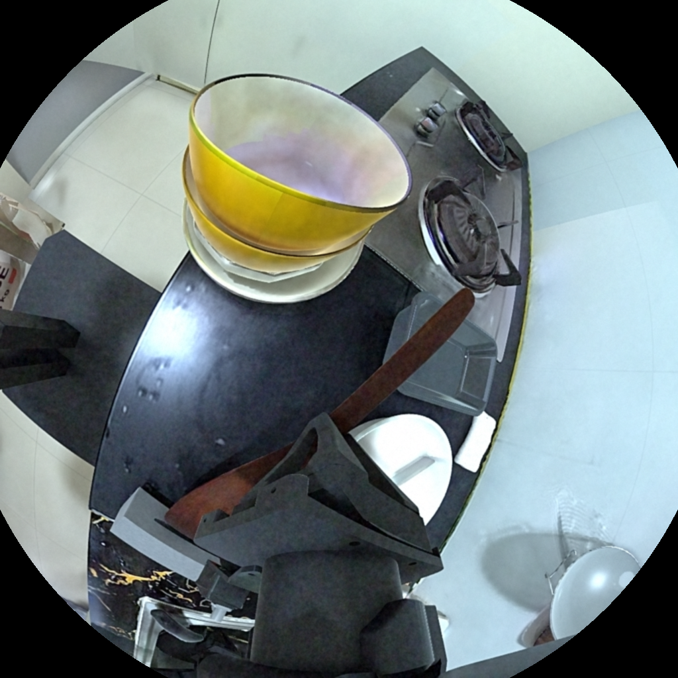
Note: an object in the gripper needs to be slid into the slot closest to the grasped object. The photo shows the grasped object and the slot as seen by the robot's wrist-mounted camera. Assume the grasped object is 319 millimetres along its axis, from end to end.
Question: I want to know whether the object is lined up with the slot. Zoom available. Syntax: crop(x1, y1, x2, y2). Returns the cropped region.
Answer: crop(120, 300, 470, 650)
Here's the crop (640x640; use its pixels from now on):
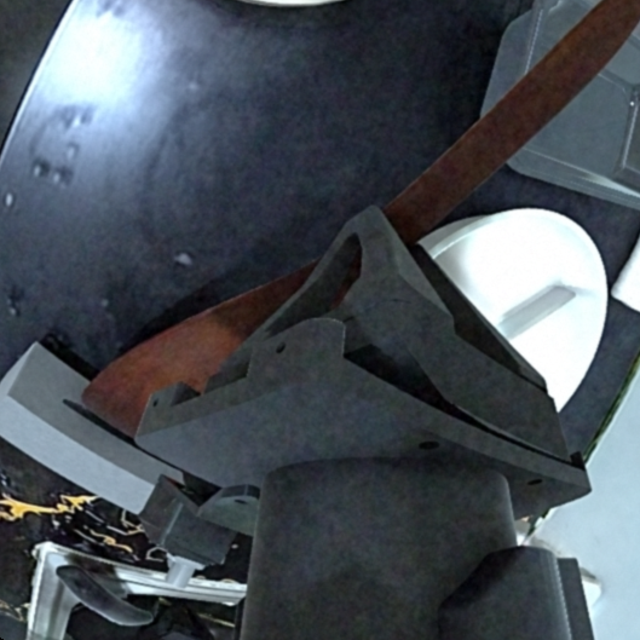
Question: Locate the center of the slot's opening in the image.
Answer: (125, 435)
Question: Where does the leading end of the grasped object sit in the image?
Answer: (131, 437)
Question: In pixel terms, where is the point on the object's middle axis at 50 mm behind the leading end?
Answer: (183, 402)
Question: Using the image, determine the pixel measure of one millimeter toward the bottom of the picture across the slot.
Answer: 1.9
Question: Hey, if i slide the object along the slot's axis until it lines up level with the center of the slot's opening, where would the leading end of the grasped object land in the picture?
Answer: (124, 442)
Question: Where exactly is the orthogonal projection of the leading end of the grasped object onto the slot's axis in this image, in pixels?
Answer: (133, 430)
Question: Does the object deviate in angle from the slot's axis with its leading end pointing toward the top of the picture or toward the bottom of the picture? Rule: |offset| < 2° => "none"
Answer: none
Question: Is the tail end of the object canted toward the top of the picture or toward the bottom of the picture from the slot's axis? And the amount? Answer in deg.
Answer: Up, 1°
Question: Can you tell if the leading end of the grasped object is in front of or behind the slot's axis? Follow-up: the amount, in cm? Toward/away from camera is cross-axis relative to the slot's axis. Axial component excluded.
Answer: In front, 0.4 cm
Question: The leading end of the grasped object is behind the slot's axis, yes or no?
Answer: No
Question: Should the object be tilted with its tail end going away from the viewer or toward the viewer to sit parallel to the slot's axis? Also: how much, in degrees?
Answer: 0°
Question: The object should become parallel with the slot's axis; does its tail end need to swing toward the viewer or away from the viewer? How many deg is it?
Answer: 0°
